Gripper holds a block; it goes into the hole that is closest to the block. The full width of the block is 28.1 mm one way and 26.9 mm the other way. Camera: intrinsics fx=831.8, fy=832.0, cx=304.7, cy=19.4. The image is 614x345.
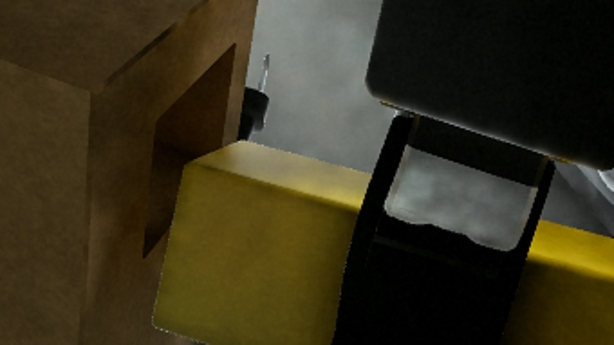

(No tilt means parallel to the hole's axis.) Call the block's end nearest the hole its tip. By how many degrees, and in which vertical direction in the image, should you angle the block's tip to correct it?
5° up
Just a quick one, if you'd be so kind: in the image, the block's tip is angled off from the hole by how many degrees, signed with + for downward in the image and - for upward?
+5°
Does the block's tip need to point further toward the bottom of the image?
No
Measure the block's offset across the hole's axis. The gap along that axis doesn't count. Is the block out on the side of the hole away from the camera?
No
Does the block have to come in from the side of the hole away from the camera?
No
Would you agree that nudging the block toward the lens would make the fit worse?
Yes
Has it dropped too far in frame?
Yes
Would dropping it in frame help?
No
